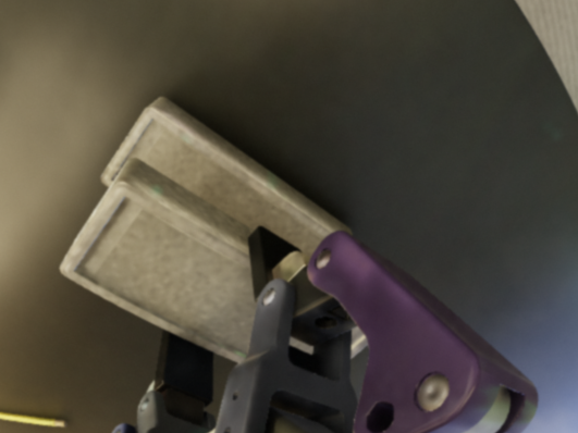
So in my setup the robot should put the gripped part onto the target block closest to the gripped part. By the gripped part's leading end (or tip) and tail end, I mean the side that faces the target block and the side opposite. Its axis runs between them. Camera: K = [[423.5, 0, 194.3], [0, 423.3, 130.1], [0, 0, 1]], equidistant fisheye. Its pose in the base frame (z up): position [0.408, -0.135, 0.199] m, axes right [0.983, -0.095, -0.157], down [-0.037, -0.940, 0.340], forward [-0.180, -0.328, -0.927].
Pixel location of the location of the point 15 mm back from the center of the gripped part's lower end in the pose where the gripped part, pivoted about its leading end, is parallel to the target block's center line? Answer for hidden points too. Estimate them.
(226, 293)
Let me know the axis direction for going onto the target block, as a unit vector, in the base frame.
[0.00, 0.00, -1.00]
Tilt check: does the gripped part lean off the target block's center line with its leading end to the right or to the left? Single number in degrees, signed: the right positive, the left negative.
-7
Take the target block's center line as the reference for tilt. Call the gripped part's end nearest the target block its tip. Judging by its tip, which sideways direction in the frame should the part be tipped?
Right
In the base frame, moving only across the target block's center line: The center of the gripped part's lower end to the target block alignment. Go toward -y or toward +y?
+y
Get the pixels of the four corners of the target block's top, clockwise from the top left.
(148, 102), (363, 253), (298, 311), (96, 181)
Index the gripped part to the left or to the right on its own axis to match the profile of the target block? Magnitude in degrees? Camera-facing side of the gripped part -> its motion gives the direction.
0 degrees
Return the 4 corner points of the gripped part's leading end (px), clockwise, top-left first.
(133, 154), (362, 291), (298, 350), (78, 236)
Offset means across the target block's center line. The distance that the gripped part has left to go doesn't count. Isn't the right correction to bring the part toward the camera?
Yes
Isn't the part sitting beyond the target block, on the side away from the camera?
Yes
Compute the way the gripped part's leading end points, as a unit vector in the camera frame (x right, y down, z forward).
[0.02, -0.32, 0.95]
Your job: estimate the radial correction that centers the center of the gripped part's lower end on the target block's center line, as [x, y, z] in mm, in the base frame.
[0.0, 10.0, 0.0]
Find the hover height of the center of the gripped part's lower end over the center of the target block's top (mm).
25 mm
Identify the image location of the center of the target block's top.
(232, 221)
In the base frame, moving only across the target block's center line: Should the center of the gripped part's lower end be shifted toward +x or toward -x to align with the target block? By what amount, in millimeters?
0 mm
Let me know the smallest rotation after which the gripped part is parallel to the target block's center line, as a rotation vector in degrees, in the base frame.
[1, -8, 0]
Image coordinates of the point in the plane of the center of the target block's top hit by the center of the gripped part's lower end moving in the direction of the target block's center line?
(234, 238)
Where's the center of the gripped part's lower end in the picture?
(229, 270)
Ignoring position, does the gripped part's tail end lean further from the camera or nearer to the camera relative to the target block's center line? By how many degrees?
Nearer, 2 degrees
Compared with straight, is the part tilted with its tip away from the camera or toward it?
It's tilted with its tip away from the camera.
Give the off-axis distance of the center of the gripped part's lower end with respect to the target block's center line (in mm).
10 mm
